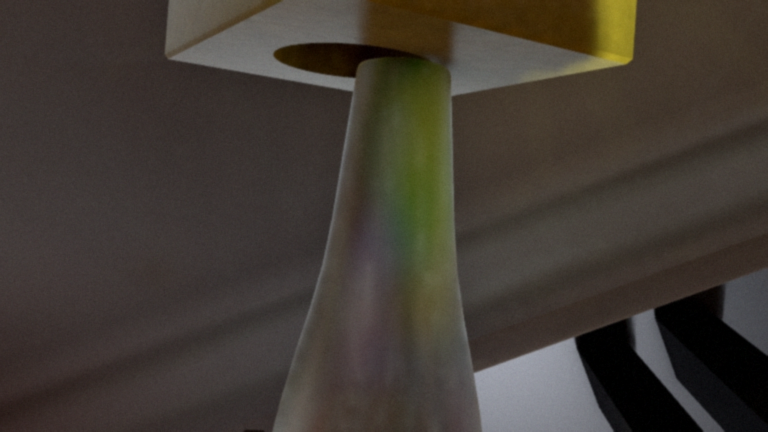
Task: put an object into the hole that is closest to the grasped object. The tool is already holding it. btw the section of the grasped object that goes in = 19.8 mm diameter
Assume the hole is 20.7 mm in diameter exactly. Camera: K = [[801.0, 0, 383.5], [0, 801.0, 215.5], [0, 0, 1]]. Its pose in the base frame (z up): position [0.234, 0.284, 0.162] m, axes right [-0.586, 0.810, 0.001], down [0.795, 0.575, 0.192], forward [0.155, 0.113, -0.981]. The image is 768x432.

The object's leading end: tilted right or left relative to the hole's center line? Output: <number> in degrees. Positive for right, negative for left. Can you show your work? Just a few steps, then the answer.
Leading end at x=404, y=68
30 mm back along its center line: x=387, y=305
If it were straight, that would be at x=387, y=305
The difference has a component of 0.1 px left
At about 7.98 px/mm, that's 0.1 / 7.98 = 0.0 mm
Its tail end leans asin(0.0 / 30) = 0° that way
=> 0
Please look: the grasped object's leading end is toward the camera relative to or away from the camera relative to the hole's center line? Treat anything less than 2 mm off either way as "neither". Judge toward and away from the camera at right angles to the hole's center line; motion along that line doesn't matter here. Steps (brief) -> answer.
Leading end at x=404, y=68, hole at x=354, y=62
Gap along the axis ≈ 0.5 mm
Pushed straight in, it lands at x=404, y=65
Its miss has a component of 1.2 px toward the camera
Scale that way ≈ 1.64 px/mm
Offset = 1.2 / 1.64 = 0.7 mm
=> neither
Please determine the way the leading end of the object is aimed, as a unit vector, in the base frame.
[-0.82, -0.51, -0.26]
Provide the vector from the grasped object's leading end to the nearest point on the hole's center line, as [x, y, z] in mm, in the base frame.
[3.4, -5.3, -0.7]
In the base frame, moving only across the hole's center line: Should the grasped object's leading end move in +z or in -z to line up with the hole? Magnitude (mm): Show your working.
Move right ≈ -6.3 mm, along [-0.52, 0.85, 0.00]
Move away from the camera ≈ 0.7 mm, along [0.18, 0.11, -0.98]
z: -6.3 × 0.0 + 0.7 × -0.98 = -0.7 mm
=> 0.7 mm -z
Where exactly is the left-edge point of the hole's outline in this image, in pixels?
x=273, y=56
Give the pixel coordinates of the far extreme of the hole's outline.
x=356, y=78
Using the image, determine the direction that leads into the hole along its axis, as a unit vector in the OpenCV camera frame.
[0.07, -1.00, 0.02]
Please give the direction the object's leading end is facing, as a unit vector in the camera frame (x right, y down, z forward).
[0.07, -0.99, 0.07]
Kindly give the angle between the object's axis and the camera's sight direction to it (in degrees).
75
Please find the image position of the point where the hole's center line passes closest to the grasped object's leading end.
x=354, y=66
